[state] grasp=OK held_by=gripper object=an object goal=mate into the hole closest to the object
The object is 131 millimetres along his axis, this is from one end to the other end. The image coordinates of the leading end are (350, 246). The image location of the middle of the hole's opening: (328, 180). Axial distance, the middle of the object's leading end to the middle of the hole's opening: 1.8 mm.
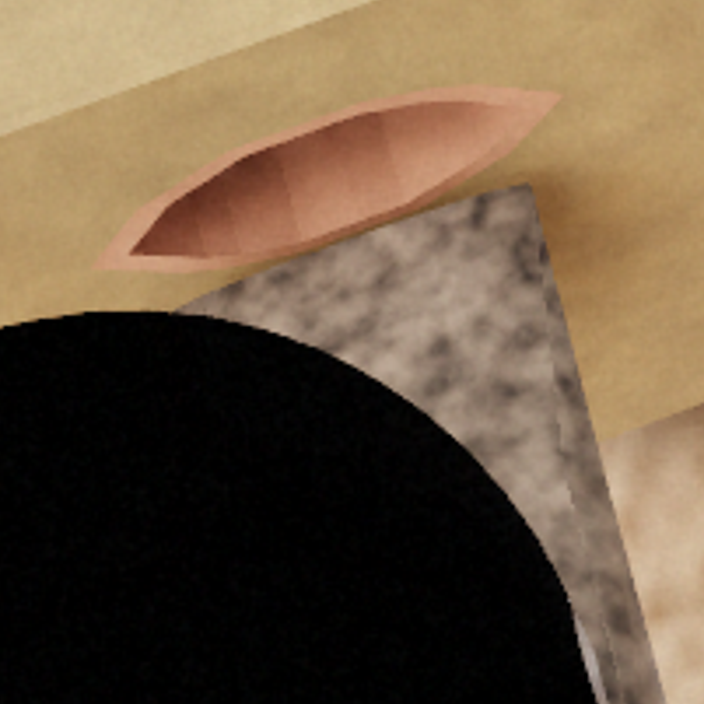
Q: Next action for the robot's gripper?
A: Shift the object 5.7 mm closer to the camera. Then guide it straight in.

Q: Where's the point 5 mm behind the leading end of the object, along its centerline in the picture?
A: (369, 313)

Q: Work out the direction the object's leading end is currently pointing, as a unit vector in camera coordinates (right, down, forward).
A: [-0.31, -0.78, 0.55]

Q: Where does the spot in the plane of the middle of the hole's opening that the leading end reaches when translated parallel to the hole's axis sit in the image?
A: (343, 221)
